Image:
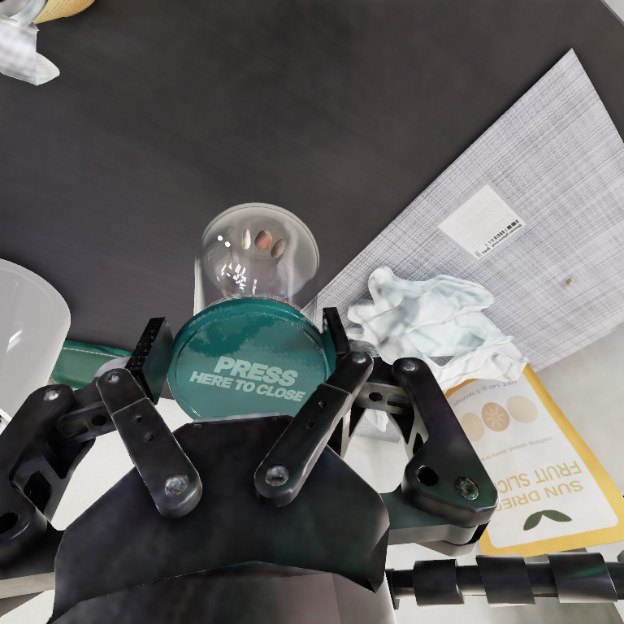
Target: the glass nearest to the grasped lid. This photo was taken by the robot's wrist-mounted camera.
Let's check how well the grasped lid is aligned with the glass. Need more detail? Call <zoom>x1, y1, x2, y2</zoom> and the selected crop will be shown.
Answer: <zoom>100, 190, 350, 440</zoom>
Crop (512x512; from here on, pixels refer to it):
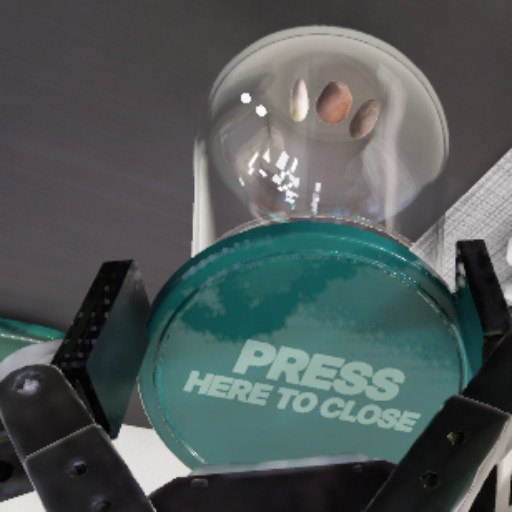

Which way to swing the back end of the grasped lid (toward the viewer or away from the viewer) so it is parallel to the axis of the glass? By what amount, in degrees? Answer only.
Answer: 19° away

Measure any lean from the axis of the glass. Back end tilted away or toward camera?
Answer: toward

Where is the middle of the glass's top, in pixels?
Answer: (318, 302)

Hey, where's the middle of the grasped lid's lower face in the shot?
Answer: (312, 370)

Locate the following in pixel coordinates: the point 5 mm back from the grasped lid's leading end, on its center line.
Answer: (311, 382)

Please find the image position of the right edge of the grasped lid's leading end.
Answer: (473, 376)

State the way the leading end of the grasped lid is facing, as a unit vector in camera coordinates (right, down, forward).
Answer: [-0.11, -0.45, 0.89]

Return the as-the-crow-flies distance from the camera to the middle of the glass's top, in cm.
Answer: 20.7 cm

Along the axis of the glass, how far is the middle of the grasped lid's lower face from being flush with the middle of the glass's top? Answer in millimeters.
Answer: 24 mm

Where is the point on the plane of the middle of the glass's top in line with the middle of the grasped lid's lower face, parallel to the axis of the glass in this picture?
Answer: (316, 301)

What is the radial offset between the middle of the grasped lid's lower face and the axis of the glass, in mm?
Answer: 1
